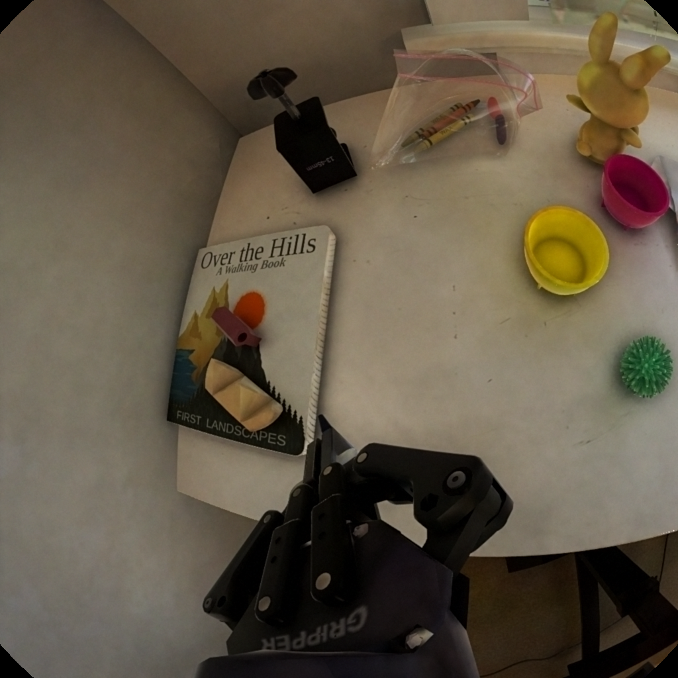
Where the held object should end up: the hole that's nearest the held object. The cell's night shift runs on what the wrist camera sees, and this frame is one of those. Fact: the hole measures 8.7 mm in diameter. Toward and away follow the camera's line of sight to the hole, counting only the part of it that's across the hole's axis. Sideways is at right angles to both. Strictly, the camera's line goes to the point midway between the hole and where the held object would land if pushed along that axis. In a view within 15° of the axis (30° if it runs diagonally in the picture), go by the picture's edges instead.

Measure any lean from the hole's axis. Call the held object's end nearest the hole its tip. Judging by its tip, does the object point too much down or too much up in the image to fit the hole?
up
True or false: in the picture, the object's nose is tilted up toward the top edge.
True
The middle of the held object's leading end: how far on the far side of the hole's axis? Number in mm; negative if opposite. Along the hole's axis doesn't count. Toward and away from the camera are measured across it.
-0.1
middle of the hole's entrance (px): (242, 337)
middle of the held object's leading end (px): (320, 415)
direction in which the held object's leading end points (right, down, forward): [-0.40, -0.64, 0.66]
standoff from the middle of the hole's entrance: 86.6 mm
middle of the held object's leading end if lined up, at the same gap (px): (322, 413)
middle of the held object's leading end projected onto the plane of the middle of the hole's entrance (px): (240, 339)
